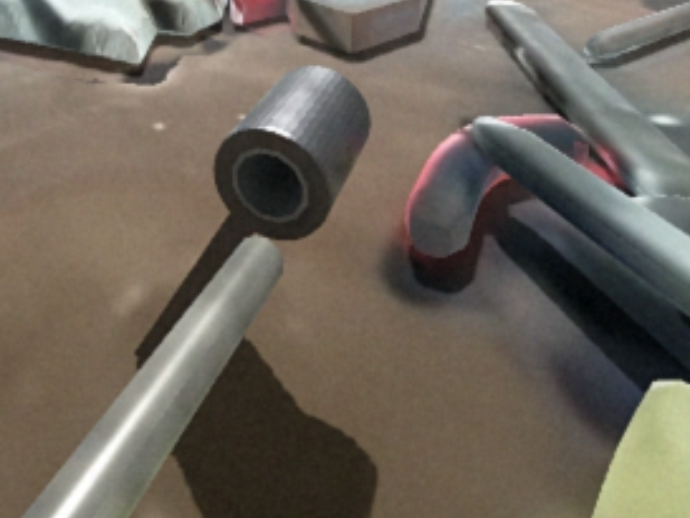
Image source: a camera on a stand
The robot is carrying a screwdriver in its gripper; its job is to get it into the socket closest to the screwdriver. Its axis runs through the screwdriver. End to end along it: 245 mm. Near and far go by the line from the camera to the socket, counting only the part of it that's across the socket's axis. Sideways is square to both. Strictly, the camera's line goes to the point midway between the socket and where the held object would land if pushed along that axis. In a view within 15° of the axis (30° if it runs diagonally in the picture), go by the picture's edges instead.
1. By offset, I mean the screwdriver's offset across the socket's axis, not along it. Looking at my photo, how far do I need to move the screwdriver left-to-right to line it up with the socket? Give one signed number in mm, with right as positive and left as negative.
-3.7 mm
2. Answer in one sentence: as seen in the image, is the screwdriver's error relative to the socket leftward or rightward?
Its error is rightward.
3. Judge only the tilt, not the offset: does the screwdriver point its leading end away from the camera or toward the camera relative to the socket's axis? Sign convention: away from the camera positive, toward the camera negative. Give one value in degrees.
7
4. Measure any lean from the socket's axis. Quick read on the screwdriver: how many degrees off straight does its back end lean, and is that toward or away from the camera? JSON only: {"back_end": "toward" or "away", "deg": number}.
{"back_end": "toward", "deg": 7}
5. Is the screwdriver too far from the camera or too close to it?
Too close to the camera, by 3.4 mm.
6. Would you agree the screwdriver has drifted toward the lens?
Yes
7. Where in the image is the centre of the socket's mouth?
x=269, y=185
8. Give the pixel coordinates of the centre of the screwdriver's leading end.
x=260, y=259
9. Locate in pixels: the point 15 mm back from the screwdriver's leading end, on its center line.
x=189, y=360
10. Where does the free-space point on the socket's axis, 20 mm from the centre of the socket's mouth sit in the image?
x=190, y=298
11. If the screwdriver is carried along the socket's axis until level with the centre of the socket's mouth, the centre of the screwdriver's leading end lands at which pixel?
x=306, y=185
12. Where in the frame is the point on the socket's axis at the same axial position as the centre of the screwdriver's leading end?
x=218, y=257
